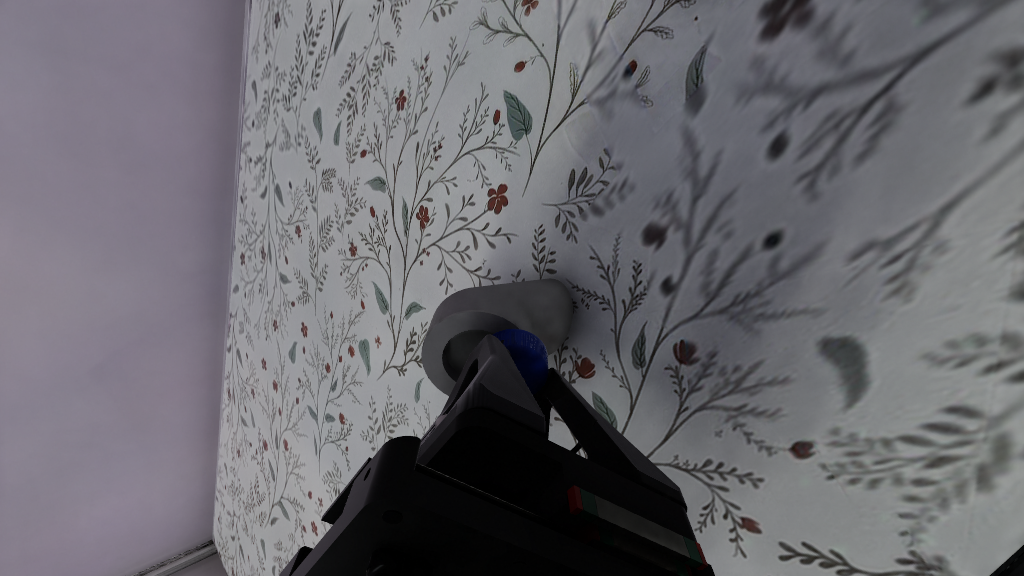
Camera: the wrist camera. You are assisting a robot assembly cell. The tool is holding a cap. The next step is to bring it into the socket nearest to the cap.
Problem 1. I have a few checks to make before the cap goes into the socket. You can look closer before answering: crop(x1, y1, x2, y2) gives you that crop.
crop(390, 250, 630, 490)
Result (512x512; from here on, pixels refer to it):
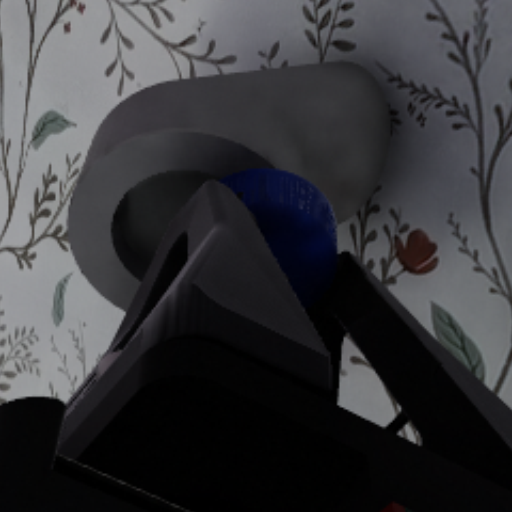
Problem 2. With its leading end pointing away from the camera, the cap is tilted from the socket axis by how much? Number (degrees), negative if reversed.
-3.5
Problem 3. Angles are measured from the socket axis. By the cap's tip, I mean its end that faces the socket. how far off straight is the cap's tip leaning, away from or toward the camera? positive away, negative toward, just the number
-3.5°
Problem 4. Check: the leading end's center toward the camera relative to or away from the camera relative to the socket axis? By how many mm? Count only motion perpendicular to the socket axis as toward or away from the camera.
toward, 5 mm
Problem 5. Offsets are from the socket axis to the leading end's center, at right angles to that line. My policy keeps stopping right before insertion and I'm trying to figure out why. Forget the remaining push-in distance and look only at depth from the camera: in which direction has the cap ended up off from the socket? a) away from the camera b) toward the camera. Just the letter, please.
b
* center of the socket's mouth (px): (187, 235)
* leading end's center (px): (263, 228)
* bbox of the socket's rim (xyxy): [111, 170, 262, 296]
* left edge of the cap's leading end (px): (190, 223)
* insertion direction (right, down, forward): [0.01, -0.43, 0.90]
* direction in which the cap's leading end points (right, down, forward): [0.00, -0.48, 0.87]
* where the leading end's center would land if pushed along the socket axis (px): (263, 223)
